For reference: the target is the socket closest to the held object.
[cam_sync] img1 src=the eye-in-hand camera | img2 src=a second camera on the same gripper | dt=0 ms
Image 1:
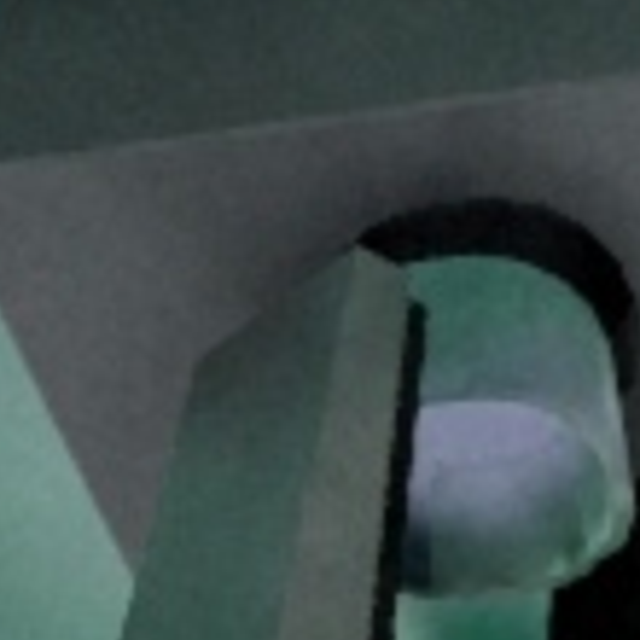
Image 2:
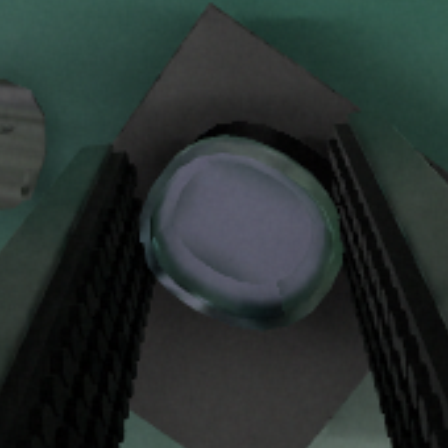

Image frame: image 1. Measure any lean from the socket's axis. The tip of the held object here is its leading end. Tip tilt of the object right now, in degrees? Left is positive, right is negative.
+2°
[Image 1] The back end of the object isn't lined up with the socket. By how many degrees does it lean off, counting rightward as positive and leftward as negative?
+2°
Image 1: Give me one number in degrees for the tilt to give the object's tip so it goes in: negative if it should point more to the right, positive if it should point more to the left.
-2°
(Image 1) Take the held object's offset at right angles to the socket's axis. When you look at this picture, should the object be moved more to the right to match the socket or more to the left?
right
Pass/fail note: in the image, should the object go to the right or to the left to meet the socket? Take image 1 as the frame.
To the right
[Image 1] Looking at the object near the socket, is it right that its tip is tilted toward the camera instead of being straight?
Yes
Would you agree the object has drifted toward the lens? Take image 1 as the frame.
Yes
